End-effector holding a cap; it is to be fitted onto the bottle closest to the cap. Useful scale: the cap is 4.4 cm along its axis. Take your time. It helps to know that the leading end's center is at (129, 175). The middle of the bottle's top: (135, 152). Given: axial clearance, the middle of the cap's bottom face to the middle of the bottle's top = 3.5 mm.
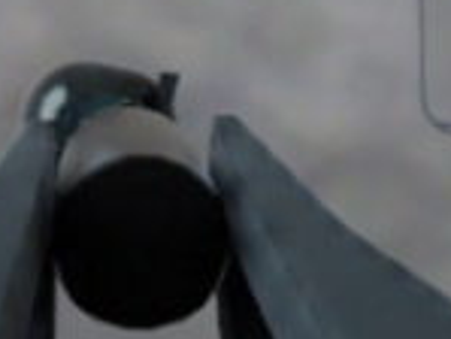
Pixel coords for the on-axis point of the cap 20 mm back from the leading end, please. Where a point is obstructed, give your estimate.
(133, 200)

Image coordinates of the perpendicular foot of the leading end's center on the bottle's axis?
(138, 154)

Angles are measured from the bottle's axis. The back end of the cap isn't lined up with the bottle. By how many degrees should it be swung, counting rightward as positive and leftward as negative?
+6°

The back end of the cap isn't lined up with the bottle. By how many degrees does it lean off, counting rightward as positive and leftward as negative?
-6°

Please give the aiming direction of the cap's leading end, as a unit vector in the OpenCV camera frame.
[-0.05, -0.01, 1.00]

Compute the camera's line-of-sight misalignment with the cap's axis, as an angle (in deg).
9°

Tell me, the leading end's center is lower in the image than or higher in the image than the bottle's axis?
Lower

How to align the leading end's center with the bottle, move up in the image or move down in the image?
Up

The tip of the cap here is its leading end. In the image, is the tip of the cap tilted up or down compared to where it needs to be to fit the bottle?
up

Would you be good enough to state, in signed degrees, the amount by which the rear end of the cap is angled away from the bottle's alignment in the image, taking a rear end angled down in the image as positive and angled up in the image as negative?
+3°
